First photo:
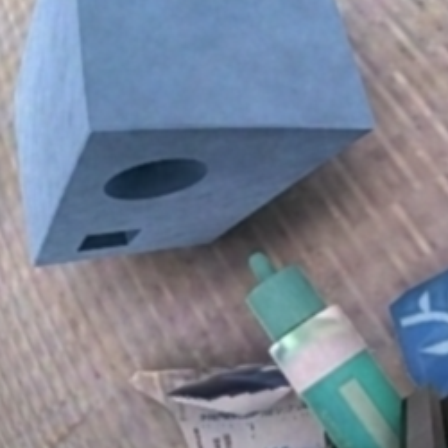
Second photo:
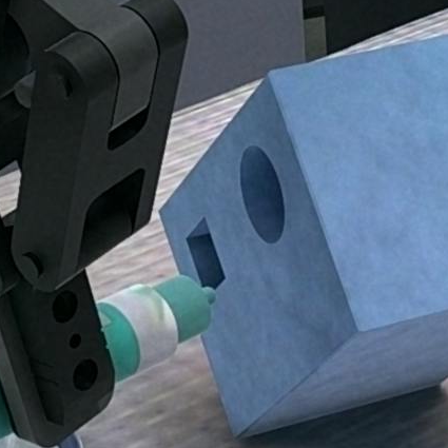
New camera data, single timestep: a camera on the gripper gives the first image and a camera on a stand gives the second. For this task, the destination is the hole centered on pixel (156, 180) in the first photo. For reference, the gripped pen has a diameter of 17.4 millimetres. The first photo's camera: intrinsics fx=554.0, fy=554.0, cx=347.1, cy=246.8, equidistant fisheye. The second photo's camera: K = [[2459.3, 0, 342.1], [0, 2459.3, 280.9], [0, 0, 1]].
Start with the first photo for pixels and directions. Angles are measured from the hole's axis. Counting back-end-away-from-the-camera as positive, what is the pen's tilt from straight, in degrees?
-8 degrees
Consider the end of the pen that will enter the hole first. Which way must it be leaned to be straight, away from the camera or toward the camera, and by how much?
Toward the camera, 8°
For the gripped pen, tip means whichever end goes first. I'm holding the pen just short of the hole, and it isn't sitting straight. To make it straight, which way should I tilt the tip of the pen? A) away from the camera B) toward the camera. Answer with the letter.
B
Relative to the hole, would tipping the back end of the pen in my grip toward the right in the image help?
No
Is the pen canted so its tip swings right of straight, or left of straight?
Left
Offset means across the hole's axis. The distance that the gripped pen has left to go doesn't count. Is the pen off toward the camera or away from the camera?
away from the camera
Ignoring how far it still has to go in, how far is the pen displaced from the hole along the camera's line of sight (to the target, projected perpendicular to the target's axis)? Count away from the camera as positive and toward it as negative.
+9 mm
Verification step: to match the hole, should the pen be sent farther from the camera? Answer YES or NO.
NO
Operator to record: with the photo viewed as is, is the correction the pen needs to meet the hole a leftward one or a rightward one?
Leftward
